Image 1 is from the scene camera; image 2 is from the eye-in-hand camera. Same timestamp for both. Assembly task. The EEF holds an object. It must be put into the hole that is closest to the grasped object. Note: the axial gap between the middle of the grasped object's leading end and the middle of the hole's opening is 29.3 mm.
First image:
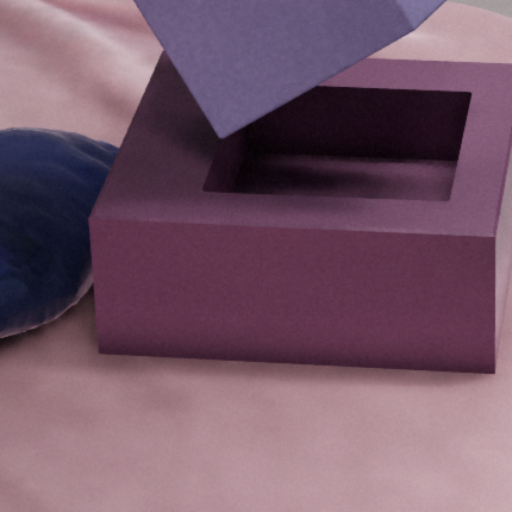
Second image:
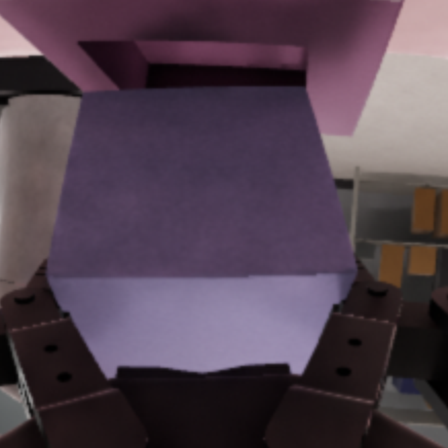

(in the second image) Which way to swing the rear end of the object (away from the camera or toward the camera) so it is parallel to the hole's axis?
away

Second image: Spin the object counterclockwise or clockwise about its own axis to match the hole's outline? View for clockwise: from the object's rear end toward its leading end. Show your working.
Across its leading end, its midline runs from [98, 169] to [293, 164]
Matched to the hole, that would run from [101, 179] to [294, 154]
So it's rolled about 8° clockwise
Answer: counterclockwise

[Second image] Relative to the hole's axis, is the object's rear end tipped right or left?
right

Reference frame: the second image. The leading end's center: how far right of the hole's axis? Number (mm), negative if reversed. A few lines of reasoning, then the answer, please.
Leading end at [196, 166], hole at [205, 85]
Gap along the axis ≈ 29.3 mm
Pushed straight in, it lands at [205, 90]
Its miss has a component of 0.8 px right
Scale that way ≈ 2.72 px/mm
Offset = 0.8 / 2.72 = 0.3 mm
Answer: +0.3

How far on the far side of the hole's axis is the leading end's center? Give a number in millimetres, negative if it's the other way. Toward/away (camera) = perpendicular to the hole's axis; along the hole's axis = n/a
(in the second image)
+4.7

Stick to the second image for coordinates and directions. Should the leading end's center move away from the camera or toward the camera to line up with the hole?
toward
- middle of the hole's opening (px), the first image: [341, 140]
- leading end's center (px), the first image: [354, 53]
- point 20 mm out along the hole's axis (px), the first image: [339, 79]
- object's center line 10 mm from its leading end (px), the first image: [336, 24]
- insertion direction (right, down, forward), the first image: [0.02, 0.87, 0.49]
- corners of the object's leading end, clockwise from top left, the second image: [82, 90], [306, 84], [283, 226], [112, 230]
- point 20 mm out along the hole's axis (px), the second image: [199, 138]
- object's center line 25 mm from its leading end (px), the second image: [197, 220]
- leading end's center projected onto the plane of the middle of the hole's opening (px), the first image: [356, 141]
